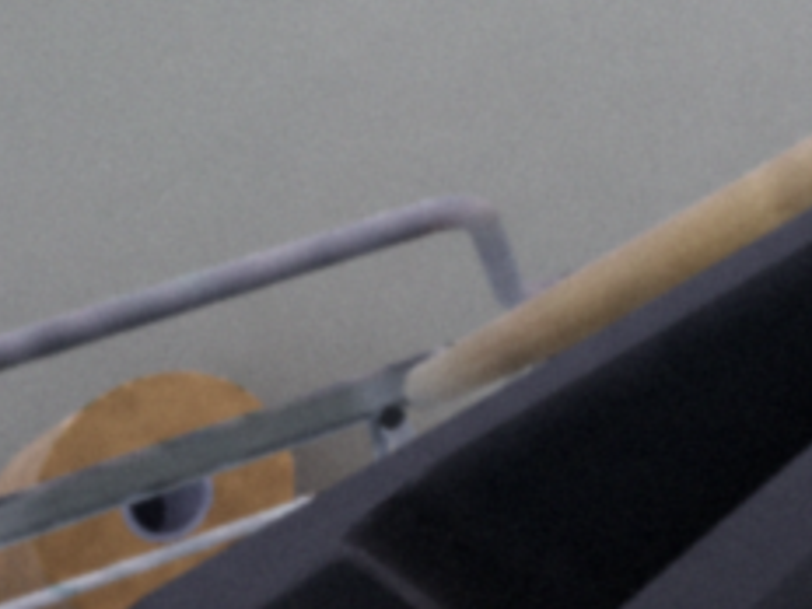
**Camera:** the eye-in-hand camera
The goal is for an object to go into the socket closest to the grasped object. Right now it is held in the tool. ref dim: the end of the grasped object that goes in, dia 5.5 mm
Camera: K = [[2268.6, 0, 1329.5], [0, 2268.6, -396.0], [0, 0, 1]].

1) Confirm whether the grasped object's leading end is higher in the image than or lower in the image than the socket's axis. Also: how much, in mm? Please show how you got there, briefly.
Leading end at [426, 386], socket at [167, 496]
Gap along the axis ≈ 103.5 mm
Pushed straight in, it lands at [175, 507]
Its miss has a component of 10.4 px down in the image
Scale that way ≈ 7.79 px/mm
Offset = 10.4 / 7.79 = 1.3 mm
So: 1.3 mm lower

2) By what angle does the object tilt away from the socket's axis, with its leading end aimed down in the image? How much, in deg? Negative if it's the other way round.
-1

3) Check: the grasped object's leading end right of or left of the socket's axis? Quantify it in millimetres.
1.4 mm right
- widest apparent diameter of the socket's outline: 80 px
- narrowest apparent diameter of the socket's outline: 69 px
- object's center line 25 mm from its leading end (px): [497, 350]
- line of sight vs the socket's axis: 14°
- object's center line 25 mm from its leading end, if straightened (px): [510, 345]
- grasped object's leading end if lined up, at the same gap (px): [416, 371]
